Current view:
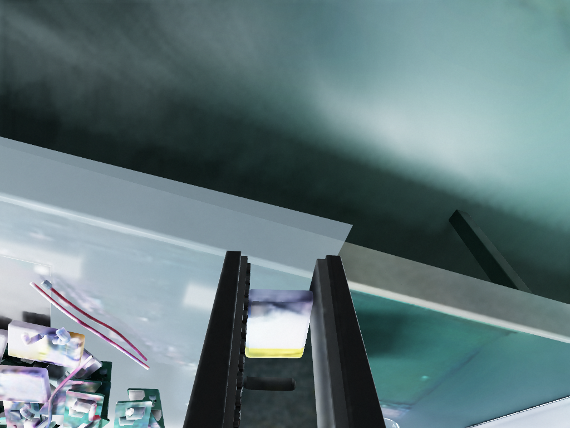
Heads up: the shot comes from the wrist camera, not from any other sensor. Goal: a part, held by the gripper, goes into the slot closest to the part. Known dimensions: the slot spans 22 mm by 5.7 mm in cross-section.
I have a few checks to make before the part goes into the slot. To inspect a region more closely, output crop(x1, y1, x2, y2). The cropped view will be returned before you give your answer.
crop(200, 248, 380, 428)
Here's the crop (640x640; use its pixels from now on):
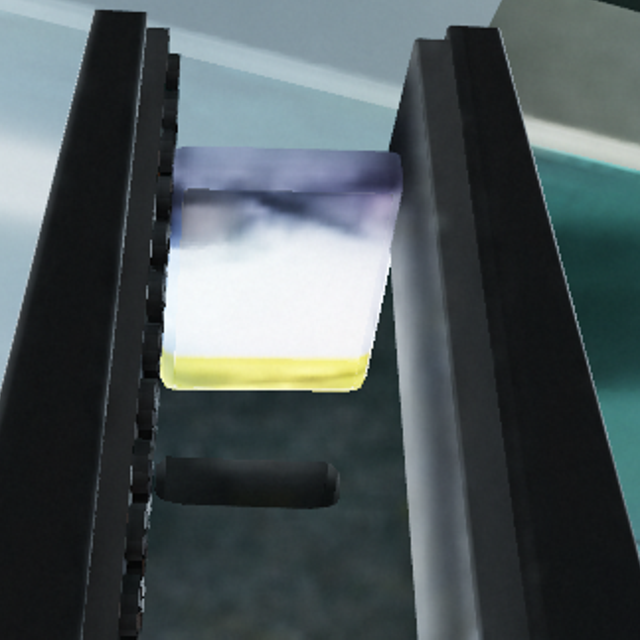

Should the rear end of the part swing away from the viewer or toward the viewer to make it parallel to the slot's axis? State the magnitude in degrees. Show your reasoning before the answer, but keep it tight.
If it were straight, the part would be seen about 34° from end-on
It's seen about 32° from end-on
Its rear end leans 34 - 32 = 2° toward the viewer, so its leading end points away from the viewer
Answer: 2 degrees away

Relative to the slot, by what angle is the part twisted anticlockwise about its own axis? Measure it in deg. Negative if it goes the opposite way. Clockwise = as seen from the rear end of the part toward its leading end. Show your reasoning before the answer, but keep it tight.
Across its leading end, its midline runs from (160, 374) to (362, 376)
Matched to the slot, that would run from (160, 371) to (362, 379)
So it's rolled about 2° anticlockwise
Answer: 2

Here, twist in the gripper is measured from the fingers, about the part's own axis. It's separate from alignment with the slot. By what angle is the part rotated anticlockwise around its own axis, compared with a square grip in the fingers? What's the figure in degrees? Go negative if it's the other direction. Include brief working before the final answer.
Across its leading end, its midline runs from (160, 374) to (362, 376)
Square in the fingers, that would run from (160, 372) to (362, 378)
So it's rolled about 1° anticlockwise
Answer: 1

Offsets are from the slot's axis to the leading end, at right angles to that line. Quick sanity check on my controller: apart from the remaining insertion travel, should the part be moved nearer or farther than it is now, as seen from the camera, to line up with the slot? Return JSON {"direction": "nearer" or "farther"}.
{"direction": "farther"}

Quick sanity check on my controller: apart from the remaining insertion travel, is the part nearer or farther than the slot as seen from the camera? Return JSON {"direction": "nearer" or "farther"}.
{"direction": "nearer"}
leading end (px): (262, 375)
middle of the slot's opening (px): (247, 482)
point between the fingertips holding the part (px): (289, 118)
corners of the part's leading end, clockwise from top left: (161, 354), (359, 356), (363, 397), (159, 395)
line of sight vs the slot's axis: 30 degrees
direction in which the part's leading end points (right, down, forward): [-0.09, 0.81, 0.58]
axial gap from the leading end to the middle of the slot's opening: 26.1 mm
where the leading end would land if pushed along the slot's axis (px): (243, 510)
